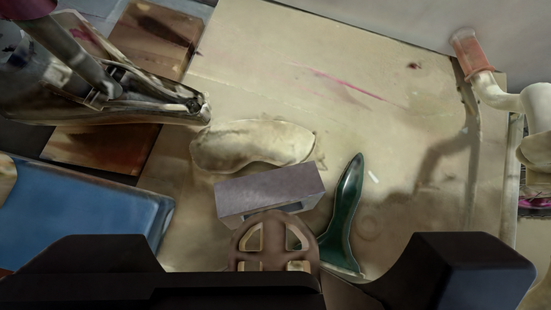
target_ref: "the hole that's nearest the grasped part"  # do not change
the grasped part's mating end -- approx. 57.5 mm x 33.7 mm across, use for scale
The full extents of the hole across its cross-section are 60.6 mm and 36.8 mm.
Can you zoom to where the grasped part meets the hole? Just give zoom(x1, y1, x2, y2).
zoom(160, 90, 380, 310)
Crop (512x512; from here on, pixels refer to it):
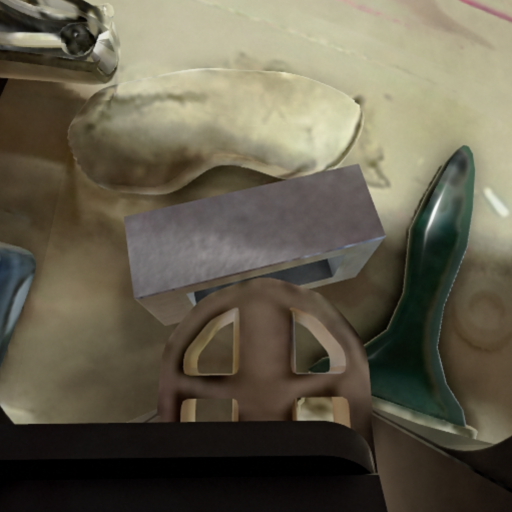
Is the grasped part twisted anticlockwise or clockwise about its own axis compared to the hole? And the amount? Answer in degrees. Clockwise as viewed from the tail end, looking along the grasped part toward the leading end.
Anticlockwise, 1°
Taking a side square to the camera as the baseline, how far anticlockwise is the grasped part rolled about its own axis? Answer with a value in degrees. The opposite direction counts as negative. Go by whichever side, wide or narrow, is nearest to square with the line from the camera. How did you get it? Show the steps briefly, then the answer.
Across its leading end, its midline runs from (235,286) to (292,286)
Square to the camera, that would run from (235,286) to (292,286)
So it's rolled about 0°
Answer: 0
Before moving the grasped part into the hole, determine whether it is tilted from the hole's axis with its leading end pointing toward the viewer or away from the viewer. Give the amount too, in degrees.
Toward, 3°
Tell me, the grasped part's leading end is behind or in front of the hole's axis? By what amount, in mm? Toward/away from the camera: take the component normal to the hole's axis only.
In front, 34.6 mm
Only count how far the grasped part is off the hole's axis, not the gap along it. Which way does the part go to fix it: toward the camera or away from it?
Away from the camera, 34.6 mm.
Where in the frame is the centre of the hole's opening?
(267,284)
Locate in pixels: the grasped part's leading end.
(263,286)
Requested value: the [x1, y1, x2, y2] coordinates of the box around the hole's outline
[186, 253, 346, 311]
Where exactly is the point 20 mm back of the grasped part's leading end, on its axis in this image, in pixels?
(264,351)
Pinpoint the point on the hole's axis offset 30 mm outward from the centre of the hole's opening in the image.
(286,363)
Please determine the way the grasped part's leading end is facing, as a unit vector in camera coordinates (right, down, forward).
[-0.01, -0.91, 0.41]
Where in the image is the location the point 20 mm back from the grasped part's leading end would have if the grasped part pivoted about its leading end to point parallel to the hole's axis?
(279,349)
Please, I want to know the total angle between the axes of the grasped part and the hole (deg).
14°
